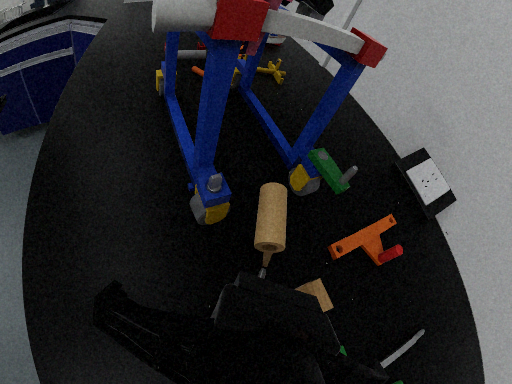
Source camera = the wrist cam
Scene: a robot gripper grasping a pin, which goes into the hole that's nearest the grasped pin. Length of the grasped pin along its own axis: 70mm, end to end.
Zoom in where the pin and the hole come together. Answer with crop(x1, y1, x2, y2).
crop(240, 210, 340, 310)
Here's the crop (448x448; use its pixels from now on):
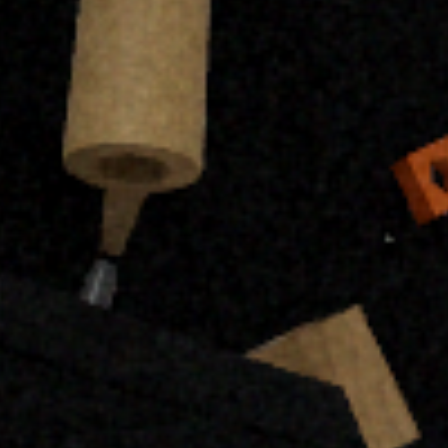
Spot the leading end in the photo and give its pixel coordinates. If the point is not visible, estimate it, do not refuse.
(106, 263)
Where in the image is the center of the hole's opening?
(131, 168)
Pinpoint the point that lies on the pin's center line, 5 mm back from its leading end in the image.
(98, 287)
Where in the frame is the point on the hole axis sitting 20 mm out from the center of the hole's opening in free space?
(123, 267)
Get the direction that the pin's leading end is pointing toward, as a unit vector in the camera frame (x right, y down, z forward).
[0.30, -0.76, 0.57]
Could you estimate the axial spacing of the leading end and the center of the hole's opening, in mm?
18.0
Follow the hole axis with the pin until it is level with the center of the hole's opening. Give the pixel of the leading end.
(114, 177)
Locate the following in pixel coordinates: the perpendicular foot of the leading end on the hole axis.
(124, 257)
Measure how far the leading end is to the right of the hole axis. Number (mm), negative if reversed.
-3.3
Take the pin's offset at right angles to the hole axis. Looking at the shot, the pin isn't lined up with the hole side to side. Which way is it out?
Left
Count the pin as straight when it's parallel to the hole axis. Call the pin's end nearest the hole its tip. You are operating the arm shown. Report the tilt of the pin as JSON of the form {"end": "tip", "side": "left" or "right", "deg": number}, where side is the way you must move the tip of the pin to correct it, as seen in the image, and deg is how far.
{"end": "tip", "side": "left", "deg": 11.8}
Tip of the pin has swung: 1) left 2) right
2
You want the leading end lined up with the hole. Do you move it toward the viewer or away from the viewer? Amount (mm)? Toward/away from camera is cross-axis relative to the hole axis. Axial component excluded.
Unclear from this view: probably between 9.0 mm toward and 2.0 mm away. I'd look again from closer, or from another side.
